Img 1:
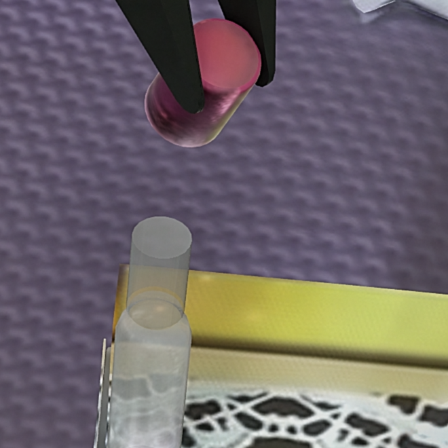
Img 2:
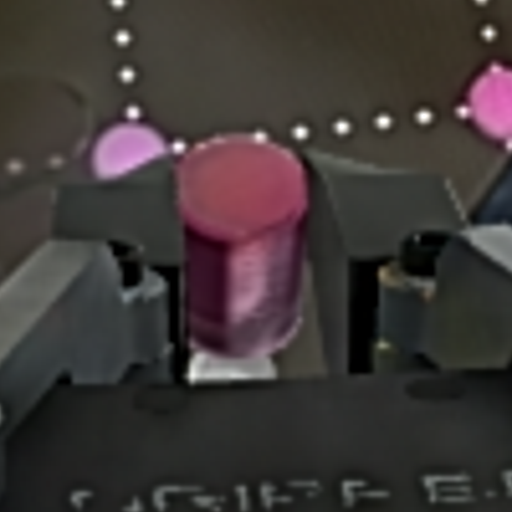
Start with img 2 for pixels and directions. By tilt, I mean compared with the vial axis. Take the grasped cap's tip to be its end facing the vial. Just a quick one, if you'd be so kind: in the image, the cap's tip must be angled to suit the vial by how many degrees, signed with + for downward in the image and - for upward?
-24°
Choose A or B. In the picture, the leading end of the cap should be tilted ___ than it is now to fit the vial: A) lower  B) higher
B
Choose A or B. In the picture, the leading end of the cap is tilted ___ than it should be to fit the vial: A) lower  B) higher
A
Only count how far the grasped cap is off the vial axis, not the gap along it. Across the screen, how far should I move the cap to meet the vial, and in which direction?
2 mm to the right
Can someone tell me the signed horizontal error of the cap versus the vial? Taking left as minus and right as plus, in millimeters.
-2 mm
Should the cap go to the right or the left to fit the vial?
It should go to the right.
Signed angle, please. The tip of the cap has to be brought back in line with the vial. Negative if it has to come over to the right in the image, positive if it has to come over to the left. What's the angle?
2°
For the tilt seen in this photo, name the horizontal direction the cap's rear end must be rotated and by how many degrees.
Right, 2°
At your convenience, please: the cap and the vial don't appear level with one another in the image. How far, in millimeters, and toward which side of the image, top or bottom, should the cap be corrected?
Toward the bottom, 1 mm
